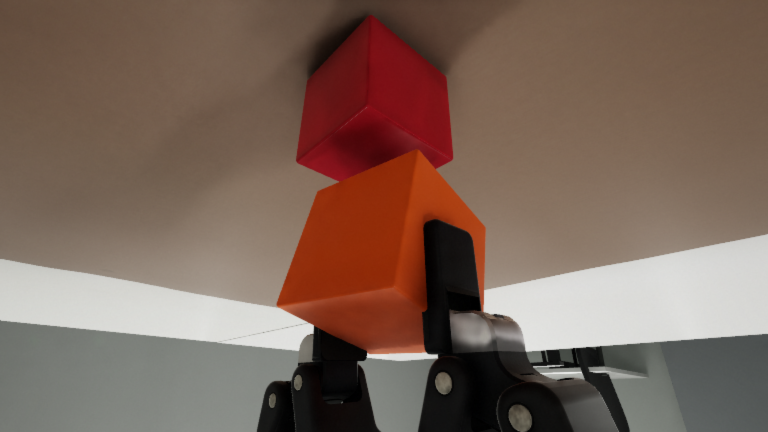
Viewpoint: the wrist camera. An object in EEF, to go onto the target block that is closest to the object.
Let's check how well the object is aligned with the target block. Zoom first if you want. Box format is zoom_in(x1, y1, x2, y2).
zoom_in(260, 20, 590, 350)
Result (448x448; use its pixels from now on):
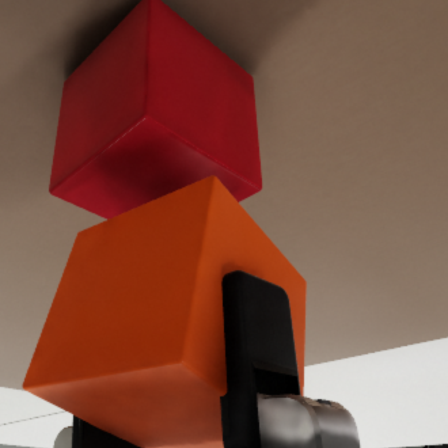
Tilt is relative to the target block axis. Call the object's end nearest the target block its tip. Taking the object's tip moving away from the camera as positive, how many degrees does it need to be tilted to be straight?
-9°
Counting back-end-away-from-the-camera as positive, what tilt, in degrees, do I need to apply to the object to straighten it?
9 degrees
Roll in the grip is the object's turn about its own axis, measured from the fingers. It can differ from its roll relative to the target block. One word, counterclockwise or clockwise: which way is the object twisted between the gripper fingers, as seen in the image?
clockwise
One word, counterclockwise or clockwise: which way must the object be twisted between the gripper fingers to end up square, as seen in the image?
counterclockwise
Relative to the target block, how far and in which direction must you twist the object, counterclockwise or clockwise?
Twist it 8° counterclockwise.
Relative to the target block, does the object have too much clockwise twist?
Yes.
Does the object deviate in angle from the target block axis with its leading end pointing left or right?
right
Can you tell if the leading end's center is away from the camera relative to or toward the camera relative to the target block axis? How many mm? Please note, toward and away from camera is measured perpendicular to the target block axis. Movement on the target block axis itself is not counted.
away, 1.0 mm
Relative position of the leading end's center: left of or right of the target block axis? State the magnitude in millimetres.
right, 11.5 mm
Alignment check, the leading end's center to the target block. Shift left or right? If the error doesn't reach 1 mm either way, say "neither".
left
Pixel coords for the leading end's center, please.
(192, 256)
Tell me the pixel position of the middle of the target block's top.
(154, 192)
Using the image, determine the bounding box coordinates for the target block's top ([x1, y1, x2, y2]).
[45, 114, 265, 245]
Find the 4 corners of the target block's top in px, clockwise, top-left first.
(45, 194), (144, 114), (265, 190), (161, 245)
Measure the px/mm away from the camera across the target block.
1.8
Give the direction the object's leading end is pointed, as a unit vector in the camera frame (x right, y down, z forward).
[0.18, -0.80, 0.57]
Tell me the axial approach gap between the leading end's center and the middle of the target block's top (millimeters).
21.5 mm
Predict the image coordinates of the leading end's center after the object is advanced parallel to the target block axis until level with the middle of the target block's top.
(191, 195)
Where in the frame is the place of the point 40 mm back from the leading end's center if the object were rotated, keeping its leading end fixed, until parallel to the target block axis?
(193, 393)
